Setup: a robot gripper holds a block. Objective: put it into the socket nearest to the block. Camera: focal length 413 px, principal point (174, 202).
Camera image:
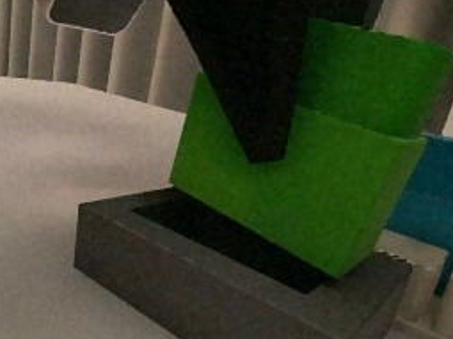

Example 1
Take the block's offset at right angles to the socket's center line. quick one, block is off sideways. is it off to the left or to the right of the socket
to the right

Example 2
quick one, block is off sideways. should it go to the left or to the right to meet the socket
to the left

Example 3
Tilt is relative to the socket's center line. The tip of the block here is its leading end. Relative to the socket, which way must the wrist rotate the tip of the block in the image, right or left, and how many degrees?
Right, 6 degrees

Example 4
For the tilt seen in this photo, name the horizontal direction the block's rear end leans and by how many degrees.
Right, 6°

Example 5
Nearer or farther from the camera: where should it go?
nearer

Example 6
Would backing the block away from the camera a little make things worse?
Yes

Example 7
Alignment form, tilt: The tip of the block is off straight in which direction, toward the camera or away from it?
The tip is off straight by 3° away from the camera.

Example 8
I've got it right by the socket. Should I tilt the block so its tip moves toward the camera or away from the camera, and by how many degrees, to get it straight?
Tip toward the camera, 3°

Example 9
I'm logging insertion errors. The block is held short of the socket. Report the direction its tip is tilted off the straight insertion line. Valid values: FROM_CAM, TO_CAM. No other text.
FROM_CAM
